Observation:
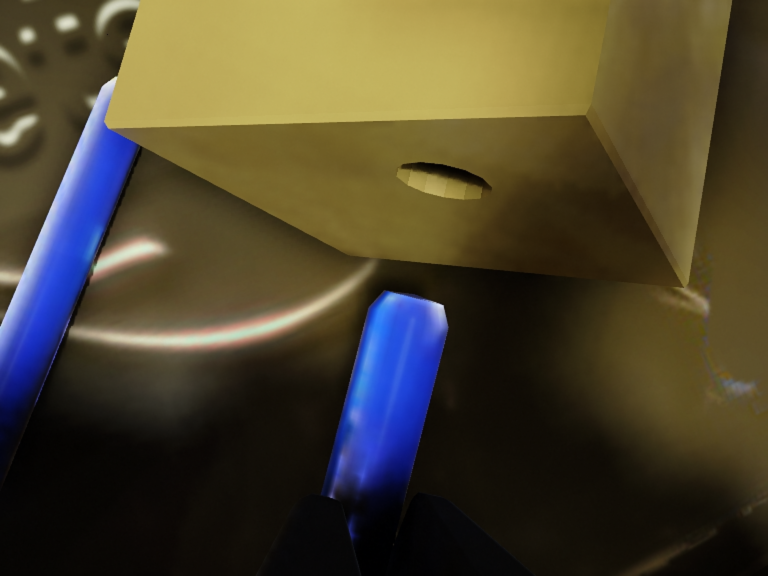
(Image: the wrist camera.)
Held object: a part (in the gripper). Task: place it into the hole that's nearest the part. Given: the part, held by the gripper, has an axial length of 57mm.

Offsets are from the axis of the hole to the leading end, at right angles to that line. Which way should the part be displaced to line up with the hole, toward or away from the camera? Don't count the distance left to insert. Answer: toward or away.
toward

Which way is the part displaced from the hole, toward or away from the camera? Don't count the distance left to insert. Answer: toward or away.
away

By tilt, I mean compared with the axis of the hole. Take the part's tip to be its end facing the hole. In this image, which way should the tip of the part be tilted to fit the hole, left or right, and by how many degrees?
Left, 2 degrees

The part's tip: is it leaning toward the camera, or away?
toward
